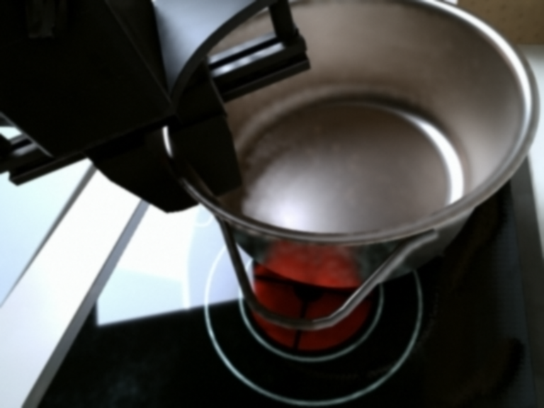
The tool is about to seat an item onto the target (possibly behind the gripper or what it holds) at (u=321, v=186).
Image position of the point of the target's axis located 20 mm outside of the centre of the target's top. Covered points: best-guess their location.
(320, 159)
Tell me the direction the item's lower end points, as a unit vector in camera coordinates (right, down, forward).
[0.16, 0.55, 0.82]
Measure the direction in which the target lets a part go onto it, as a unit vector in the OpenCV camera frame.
[0.13, 0.61, 0.78]
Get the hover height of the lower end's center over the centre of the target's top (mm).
21.0 mm
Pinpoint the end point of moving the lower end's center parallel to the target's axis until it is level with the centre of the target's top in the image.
(337, 206)
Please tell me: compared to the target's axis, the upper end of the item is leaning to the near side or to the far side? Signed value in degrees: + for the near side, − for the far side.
4
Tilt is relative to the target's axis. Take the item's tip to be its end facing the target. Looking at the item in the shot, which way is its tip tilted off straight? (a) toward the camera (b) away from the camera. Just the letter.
b
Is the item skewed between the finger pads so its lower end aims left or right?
Left
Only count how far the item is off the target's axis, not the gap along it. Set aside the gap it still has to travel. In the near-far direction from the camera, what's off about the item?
It's too near the camera.
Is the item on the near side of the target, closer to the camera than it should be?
Yes
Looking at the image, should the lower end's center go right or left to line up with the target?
Left
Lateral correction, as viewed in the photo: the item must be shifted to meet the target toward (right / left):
Left
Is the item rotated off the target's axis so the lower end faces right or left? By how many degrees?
Right, 1°
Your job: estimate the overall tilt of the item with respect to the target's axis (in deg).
4°
